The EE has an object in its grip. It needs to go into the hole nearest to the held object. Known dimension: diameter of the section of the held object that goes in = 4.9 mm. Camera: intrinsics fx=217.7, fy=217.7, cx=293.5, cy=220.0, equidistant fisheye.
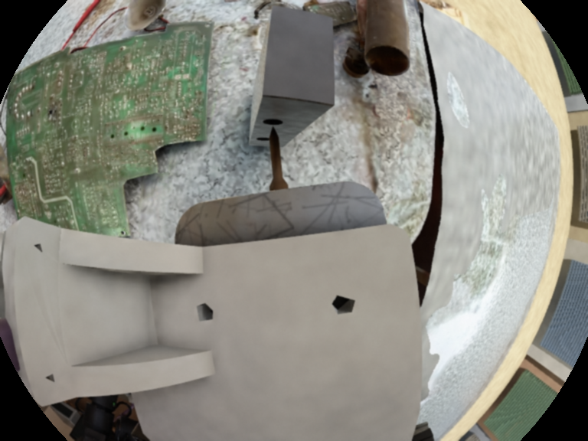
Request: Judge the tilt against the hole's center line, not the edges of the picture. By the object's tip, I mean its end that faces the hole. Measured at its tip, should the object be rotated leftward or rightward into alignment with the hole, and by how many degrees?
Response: Rightward, 8°
